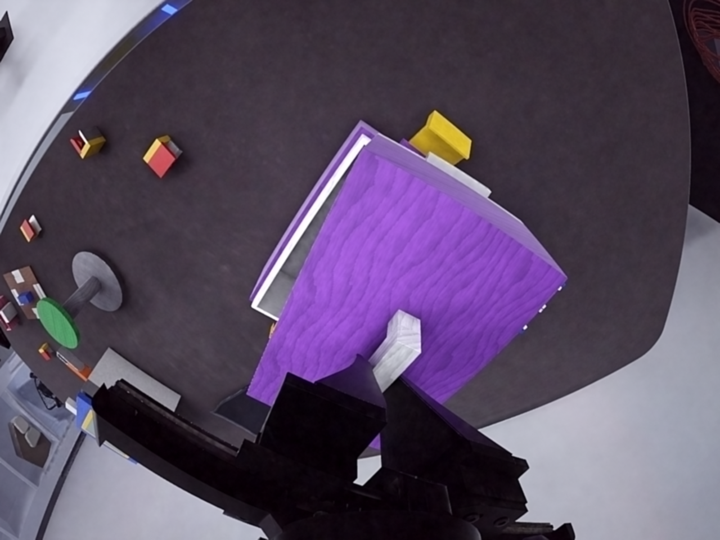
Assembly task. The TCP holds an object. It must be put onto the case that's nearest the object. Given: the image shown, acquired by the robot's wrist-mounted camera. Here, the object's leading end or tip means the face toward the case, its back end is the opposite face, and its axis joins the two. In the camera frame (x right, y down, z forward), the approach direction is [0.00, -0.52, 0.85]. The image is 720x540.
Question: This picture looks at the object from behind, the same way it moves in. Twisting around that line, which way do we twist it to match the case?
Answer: Clockwise.
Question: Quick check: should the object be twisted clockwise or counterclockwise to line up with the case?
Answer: clockwise
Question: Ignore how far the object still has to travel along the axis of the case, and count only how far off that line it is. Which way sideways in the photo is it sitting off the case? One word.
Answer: right
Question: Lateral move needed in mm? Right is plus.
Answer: -24.0 mm
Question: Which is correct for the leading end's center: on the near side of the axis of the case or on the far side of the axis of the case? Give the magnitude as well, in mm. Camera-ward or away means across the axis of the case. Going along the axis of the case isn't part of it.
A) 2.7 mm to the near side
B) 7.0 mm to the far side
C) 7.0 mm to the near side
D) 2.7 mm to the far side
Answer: D
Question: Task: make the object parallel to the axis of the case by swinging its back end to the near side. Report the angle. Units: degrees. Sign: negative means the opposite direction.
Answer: -3
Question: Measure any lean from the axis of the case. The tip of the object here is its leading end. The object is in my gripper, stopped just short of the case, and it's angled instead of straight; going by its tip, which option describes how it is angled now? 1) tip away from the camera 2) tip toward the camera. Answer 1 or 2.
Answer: 1
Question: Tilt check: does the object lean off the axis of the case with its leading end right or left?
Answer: Right
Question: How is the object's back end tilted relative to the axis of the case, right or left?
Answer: Left
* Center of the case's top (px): (353, 267)
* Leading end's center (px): (386, 281)
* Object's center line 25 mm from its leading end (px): (383, 301)
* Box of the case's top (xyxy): [251, 136, 474, 355]
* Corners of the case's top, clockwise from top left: (362, 136), (474, 219), (346, 355), (251, 307)
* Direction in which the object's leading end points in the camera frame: [0.14, -0.48, 0.86]
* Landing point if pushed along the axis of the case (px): (384, 268)
